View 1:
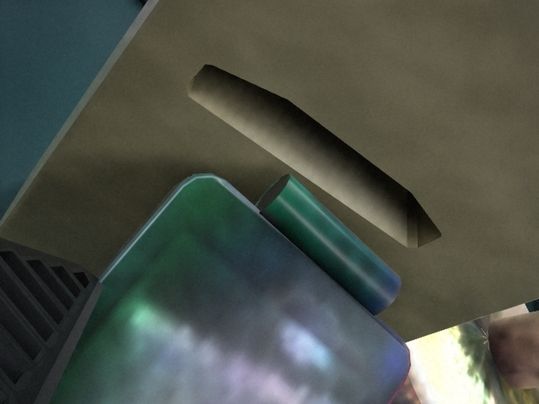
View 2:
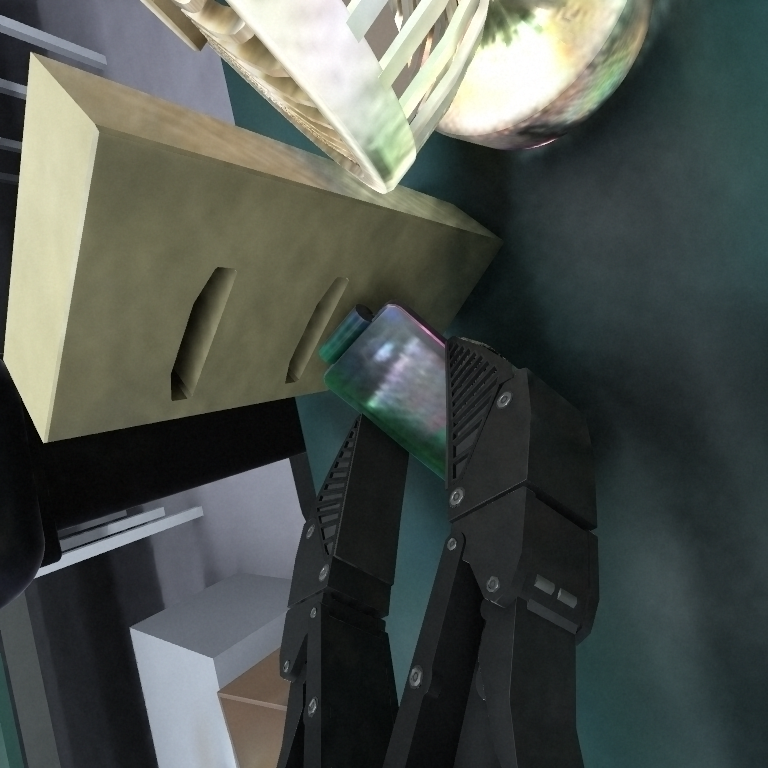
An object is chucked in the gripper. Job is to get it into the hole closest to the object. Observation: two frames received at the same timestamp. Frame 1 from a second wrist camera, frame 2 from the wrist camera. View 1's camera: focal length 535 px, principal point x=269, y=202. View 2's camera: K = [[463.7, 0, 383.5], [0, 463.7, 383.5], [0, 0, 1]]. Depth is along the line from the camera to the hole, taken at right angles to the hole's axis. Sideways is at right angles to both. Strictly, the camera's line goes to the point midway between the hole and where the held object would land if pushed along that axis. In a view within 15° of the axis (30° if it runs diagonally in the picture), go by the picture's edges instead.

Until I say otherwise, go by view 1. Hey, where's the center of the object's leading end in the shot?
x=343, y=225

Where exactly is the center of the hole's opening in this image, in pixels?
x=330, y=165

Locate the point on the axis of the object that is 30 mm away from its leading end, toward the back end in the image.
x=231, y=378

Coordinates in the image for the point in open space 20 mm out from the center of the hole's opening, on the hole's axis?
x=318, y=267

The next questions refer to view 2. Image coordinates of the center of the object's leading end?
x=337, y=327

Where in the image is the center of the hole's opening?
x=312, y=333

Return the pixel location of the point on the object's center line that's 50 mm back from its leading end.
x=434, y=408

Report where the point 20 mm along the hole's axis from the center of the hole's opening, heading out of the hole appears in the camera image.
x=343, y=367

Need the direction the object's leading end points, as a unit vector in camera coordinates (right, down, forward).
[-0.76, -0.63, -0.17]

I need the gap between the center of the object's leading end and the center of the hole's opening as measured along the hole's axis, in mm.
6 mm

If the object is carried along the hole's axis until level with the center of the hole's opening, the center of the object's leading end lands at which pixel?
x=327, y=318

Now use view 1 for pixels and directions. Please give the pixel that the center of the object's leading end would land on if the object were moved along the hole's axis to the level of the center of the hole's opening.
x=345, y=199

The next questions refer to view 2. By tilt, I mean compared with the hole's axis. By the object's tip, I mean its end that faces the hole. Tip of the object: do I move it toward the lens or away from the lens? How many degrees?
Away from the lens, 33°

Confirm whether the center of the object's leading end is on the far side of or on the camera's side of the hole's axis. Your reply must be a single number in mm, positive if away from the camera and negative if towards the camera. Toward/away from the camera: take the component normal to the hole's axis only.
-1

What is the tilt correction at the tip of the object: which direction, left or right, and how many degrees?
Right, 7°

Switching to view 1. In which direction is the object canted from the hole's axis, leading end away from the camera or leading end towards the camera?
towards

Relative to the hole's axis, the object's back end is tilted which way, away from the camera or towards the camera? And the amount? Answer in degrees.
away, 19°

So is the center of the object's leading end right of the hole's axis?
yes

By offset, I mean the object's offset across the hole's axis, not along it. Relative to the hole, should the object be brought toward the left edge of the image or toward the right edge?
It should be brought toward the left edge.
